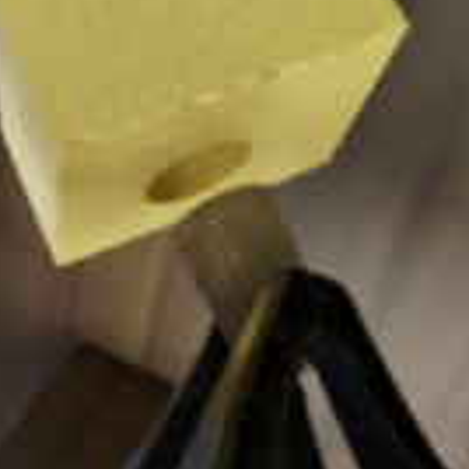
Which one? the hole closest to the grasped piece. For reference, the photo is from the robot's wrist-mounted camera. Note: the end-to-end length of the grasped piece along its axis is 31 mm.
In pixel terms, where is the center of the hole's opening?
x=198, y=173
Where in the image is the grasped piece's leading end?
x=220, y=216
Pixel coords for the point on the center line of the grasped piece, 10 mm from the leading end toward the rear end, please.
x=245, y=263
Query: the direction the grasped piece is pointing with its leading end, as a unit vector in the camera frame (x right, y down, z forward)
[-0.41, -0.77, 0.48]
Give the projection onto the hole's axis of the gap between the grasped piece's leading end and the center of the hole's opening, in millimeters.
14 mm
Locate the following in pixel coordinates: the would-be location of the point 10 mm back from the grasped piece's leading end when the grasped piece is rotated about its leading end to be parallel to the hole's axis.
x=245, y=264
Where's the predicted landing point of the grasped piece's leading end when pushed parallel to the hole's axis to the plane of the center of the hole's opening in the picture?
x=188, y=152
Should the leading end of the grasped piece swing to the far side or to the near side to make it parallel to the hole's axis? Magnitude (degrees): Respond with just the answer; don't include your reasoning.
near side, 5°
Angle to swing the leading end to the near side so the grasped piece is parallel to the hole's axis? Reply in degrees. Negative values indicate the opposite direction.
5
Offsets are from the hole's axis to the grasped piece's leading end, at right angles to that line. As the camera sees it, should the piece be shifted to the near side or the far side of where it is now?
the far side
